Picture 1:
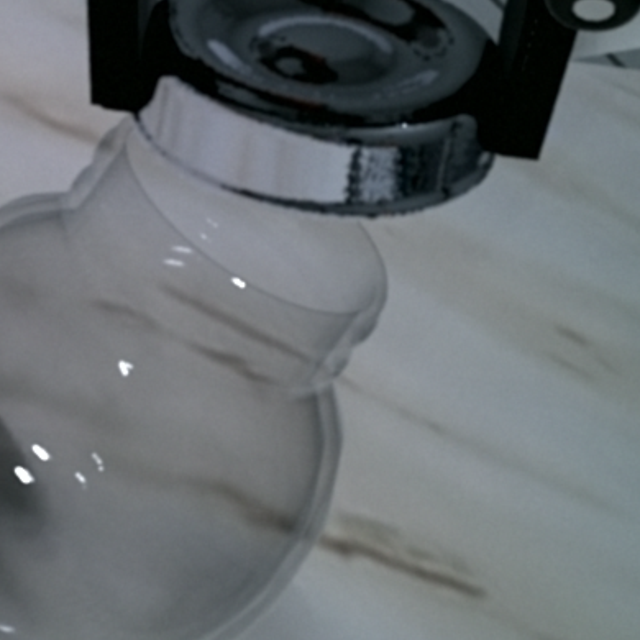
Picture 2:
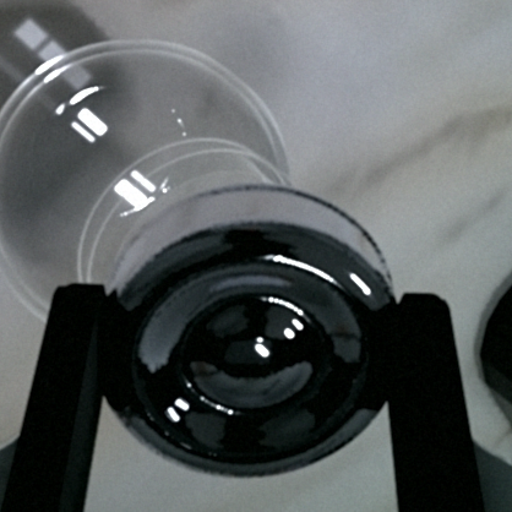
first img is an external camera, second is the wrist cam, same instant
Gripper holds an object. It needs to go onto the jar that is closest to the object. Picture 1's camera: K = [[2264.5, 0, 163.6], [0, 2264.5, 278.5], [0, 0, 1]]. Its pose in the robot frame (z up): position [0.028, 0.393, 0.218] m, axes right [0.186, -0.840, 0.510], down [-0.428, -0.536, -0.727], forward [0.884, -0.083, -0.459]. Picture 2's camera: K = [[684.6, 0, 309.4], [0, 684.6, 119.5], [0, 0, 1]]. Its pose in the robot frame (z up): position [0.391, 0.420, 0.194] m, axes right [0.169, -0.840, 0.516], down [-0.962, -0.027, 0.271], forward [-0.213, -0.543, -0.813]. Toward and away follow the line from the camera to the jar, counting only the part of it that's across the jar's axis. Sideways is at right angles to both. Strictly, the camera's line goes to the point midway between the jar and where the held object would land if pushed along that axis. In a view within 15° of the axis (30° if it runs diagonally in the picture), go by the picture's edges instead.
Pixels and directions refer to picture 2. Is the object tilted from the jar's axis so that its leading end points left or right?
right
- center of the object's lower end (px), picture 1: (313, 126)
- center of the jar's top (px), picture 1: (255, 209)
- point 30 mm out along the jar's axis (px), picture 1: (368, 50)
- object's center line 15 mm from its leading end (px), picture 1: (326, 32)
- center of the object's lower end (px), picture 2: (251, 312)
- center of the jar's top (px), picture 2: (217, 272)
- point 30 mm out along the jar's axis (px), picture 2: (290, 354)
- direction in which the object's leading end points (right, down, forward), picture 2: [-0.10, -0.33, 0.94]
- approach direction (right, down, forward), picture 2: [-0.52, -0.27, 0.81]
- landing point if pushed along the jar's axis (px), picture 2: (216, 273)
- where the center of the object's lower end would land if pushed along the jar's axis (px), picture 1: (254, 208)
